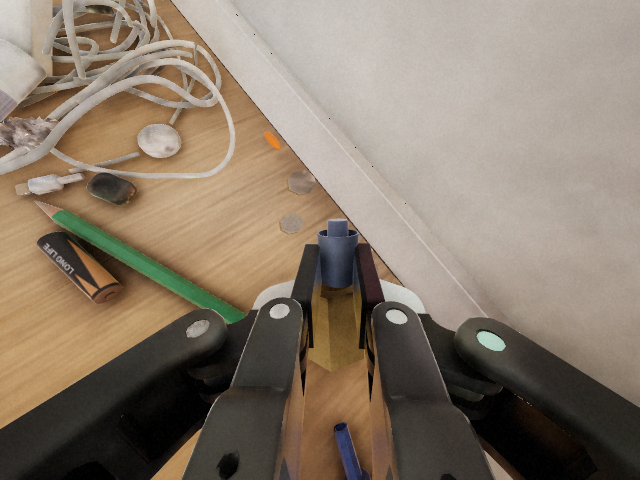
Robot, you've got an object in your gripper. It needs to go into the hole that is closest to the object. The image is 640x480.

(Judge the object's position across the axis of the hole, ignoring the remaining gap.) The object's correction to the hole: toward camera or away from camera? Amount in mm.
Away from camera, 15.3 mm.
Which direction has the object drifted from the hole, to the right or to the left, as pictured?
It has drifted to the right.
